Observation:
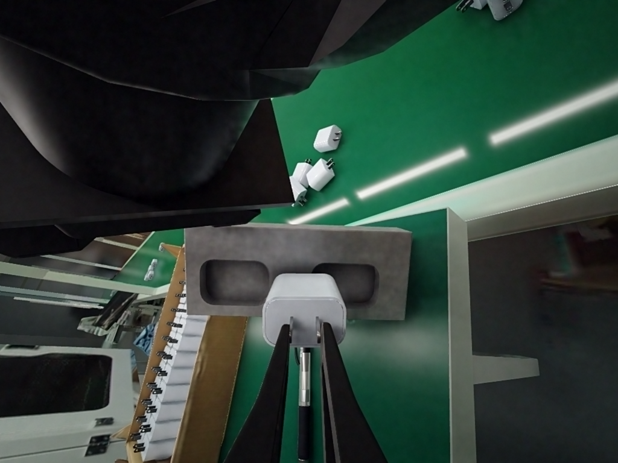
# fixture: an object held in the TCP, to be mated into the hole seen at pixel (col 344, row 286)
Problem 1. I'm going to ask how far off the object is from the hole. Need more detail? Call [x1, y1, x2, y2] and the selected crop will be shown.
[220, 160, 440, 380]
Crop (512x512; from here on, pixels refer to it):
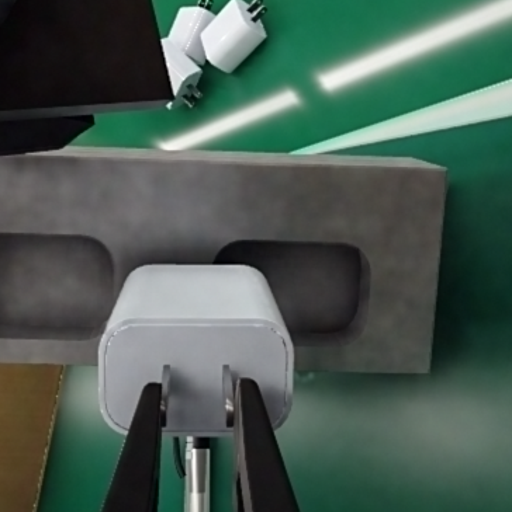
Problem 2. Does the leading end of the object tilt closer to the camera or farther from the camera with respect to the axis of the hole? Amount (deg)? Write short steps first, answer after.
If it were straight, the object would be seen about 21° from end-on
It's seen about 20° from end-on
Its rear end leans 21 - 20 = 1° closer to the camera, so its leading end points farther from the camera
So: 1° farther
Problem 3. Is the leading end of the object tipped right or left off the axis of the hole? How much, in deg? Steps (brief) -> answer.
Leading end at [196, 309]
50 mm back along its center line: [196, 395]
If it were straight, that would be at [195, 402]
The difference has a component of 2.5 px right
At about 4.95 px/mm, that's 2.5 / 4.95 = 0.5 mm
Its rear end leans asin(0.5 / 50) = 1° that way, so its leading end points left
So: 1° left
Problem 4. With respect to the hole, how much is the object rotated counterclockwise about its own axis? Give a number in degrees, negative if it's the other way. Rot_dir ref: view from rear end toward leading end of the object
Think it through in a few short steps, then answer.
Across its leading end, its midline runs from [123, 309] to [268, 309]
Matched to the hole, that would run from [123, 307] to [268, 311]
So it's rolled about 1° counterclockwise
So: 1
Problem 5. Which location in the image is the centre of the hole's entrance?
[290, 294]
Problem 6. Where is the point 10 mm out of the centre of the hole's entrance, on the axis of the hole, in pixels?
[295, 306]
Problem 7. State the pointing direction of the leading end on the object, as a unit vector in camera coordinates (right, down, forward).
[-0.02, -0.10, 1.00]
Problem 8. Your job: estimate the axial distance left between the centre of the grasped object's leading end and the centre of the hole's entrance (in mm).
5.6
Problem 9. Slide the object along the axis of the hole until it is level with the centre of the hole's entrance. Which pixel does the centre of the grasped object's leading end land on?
[196, 302]
